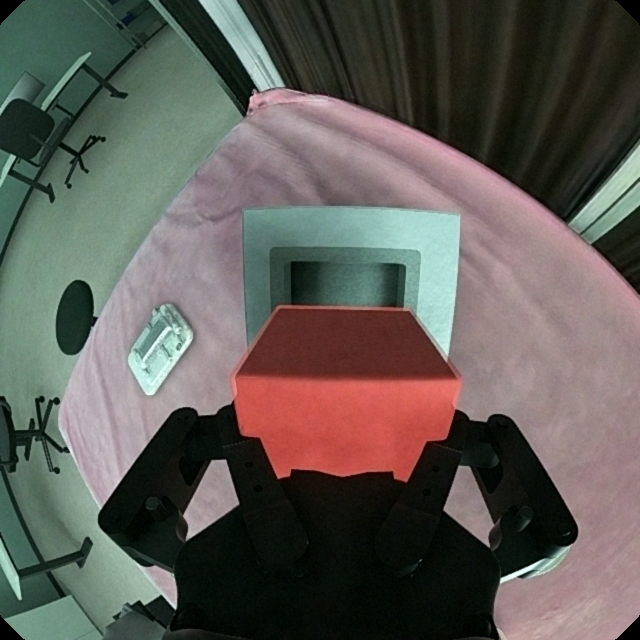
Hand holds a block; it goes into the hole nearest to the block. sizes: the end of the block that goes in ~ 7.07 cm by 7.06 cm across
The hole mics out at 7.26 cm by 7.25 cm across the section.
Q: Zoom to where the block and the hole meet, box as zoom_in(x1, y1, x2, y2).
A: zoom_in(160, 170, 490, 500)
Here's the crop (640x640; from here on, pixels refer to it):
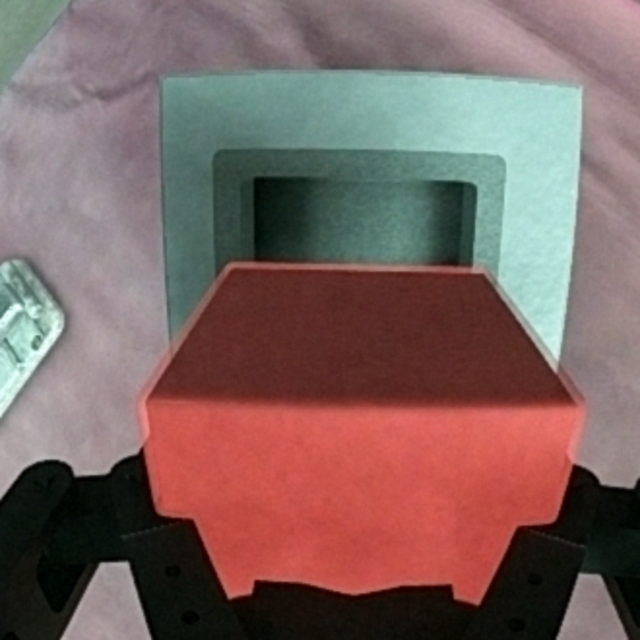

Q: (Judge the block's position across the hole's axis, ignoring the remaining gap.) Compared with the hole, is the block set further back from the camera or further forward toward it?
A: Further back

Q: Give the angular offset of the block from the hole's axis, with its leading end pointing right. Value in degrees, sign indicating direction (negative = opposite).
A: 0

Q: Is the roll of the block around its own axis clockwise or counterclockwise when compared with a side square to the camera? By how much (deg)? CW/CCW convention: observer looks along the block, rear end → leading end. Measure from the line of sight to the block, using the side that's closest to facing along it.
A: 1° clockwise

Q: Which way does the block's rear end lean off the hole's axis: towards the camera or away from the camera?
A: Away

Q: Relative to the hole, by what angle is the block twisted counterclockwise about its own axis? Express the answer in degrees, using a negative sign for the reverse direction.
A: 0
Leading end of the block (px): (354, 382)
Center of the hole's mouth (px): (356, 294)
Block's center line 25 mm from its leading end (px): (354, 431)
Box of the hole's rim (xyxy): [240, 176, 477, 401]
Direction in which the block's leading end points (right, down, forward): [0.07, -0.33, 0.94]
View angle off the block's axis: 29°
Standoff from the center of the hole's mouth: 26 mm
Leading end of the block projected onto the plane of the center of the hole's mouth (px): (355, 350)
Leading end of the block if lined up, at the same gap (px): (356, 319)
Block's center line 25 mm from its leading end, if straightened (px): (353, 425)
